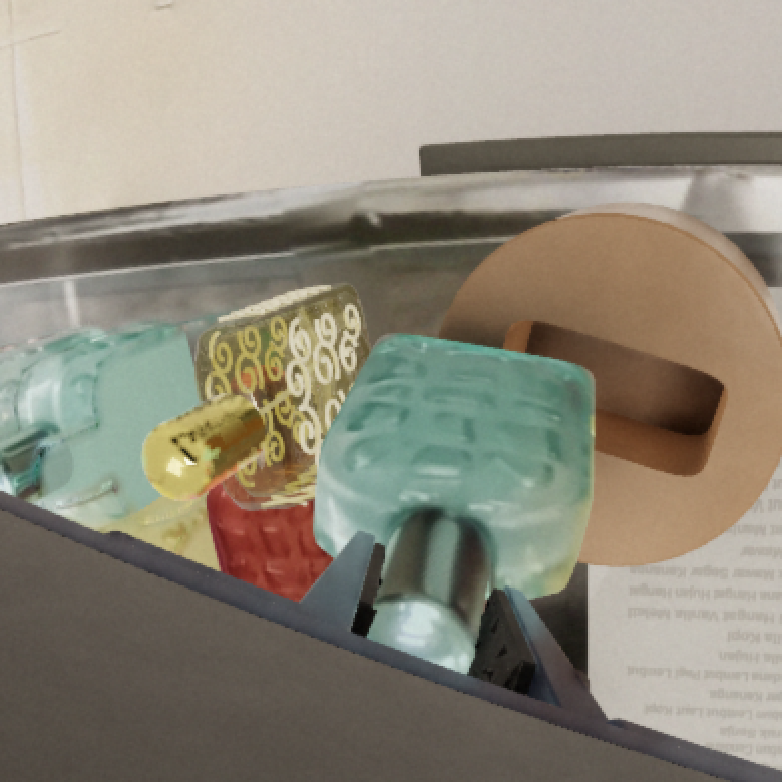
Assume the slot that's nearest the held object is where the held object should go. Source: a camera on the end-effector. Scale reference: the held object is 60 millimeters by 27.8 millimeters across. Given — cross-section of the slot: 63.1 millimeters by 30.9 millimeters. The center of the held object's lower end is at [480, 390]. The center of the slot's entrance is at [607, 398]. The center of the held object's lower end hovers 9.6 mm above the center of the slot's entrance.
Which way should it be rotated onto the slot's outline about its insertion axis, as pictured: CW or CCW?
CW

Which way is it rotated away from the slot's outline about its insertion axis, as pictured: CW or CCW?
CCW

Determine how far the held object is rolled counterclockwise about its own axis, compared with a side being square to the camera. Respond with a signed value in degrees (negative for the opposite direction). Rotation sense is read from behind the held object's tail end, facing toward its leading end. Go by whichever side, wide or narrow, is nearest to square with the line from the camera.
5

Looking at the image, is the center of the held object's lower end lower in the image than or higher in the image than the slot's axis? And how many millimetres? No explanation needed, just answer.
1.4 mm higher

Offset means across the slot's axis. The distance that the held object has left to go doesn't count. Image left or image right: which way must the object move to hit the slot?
Image right

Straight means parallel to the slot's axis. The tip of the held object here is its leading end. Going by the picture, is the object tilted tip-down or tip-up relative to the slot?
tip-up

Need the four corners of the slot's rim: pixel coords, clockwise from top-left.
[512, 311], [734, 381], [699, 485], [486, 415]

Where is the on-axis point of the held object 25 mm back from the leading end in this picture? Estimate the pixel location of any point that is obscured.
[469, 433]

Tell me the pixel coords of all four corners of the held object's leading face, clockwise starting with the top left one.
[377, 326], [598, 364], [578, 453], [369, 415]

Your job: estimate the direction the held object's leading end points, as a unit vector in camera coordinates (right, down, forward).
[0.17, -0.49, 0.86]

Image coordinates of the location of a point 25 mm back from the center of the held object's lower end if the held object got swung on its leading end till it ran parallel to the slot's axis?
[453, 415]

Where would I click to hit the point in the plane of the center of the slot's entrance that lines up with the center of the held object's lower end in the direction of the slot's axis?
[489, 382]
